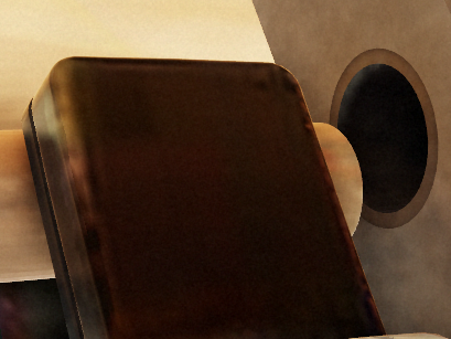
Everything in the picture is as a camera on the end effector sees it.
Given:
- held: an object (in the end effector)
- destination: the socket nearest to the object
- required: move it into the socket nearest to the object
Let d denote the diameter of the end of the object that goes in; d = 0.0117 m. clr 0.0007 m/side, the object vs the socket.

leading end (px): (327, 187)
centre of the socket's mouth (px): (380, 138)
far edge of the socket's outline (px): (337, 142)
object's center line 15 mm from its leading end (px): (180, 195)
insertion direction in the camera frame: [0.85, -0.01, 0.52]
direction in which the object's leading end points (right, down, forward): [0.85, 0.02, 0.53]
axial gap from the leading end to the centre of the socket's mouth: 2.6 mm
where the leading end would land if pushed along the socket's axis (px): (351, 185)
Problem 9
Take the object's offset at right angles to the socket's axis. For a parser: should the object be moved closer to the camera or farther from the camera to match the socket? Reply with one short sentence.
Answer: It should be moved closer to the camera.
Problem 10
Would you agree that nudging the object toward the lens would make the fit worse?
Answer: No
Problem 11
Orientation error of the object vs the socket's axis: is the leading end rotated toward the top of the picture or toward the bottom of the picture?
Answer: down
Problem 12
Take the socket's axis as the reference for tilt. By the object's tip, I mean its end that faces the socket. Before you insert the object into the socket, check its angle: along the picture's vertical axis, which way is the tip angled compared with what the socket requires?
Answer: Down
